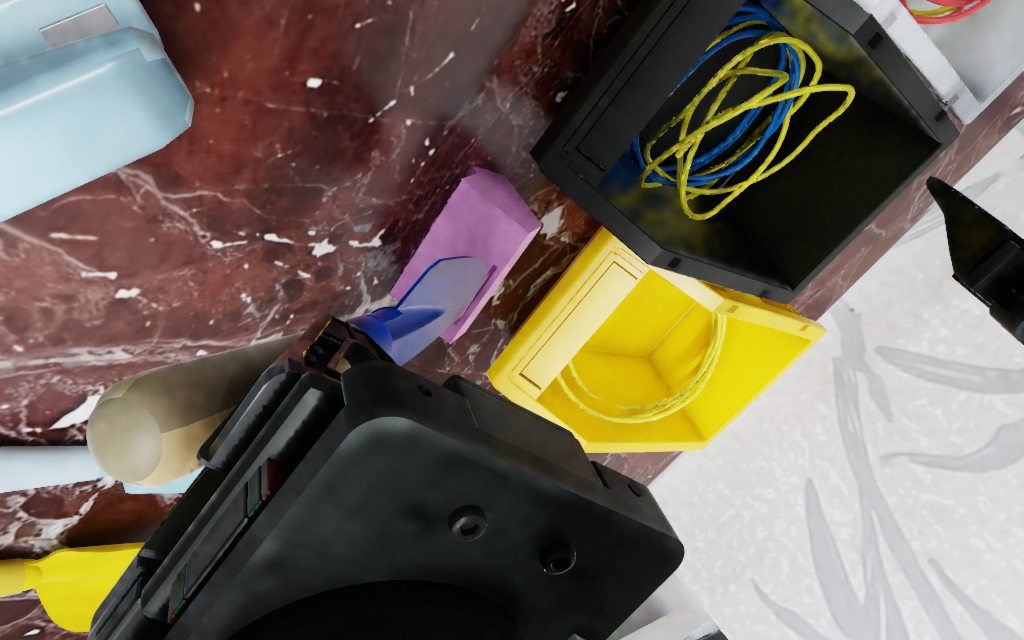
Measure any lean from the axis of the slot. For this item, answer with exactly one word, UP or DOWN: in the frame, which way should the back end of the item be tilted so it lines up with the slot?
DOWN

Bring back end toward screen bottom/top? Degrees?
Toward screen bottom, 11°

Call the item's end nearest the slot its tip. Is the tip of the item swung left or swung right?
It's swung left.

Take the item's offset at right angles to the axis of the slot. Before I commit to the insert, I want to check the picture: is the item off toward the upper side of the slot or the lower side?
It's off toward the lower side in the picture.
